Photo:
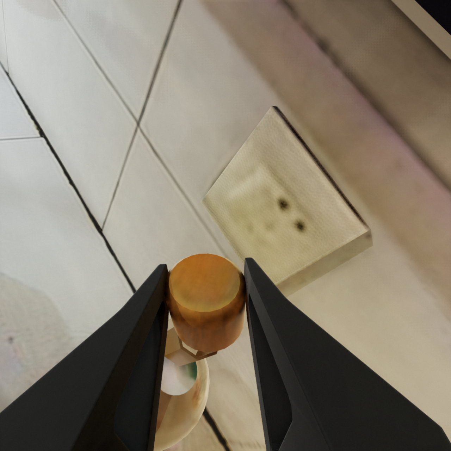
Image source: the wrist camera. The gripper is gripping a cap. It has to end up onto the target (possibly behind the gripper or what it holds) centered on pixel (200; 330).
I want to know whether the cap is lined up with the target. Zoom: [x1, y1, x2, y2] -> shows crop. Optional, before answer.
[130, 250, 280, 400]
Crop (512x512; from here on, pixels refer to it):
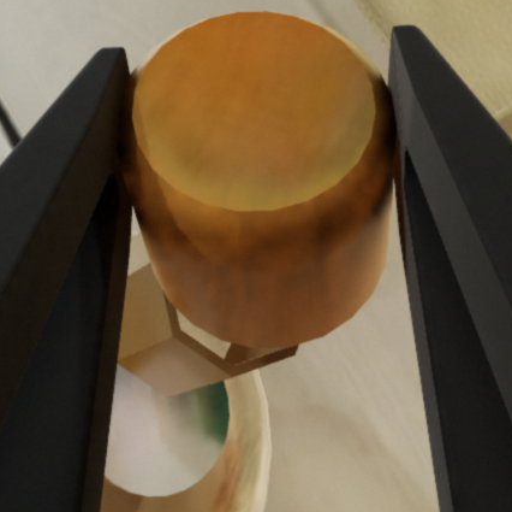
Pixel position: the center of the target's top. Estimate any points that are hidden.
[241, 274]
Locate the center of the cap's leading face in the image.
[269, 224]
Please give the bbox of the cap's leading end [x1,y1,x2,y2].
[147, 124, 390, 348]
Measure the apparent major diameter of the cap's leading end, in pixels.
243 px
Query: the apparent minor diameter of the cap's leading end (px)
224 px
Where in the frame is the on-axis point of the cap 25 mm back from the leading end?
[268, 118]
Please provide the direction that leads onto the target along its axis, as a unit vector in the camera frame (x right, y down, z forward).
[-0.51, 0.50, 0.70]
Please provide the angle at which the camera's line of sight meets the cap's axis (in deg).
28.9°
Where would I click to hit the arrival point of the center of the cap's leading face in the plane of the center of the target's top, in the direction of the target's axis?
[211, 256]
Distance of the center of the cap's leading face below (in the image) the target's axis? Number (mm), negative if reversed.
-4.5
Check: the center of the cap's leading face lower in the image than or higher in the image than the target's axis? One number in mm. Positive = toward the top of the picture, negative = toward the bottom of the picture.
4.5
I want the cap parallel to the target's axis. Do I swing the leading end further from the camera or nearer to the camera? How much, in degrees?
Nearer, 18.3°
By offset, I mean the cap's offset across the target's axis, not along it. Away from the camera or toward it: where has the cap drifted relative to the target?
Toward it
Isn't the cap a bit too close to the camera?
Yes
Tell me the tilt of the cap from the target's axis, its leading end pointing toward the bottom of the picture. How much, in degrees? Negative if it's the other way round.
25.2
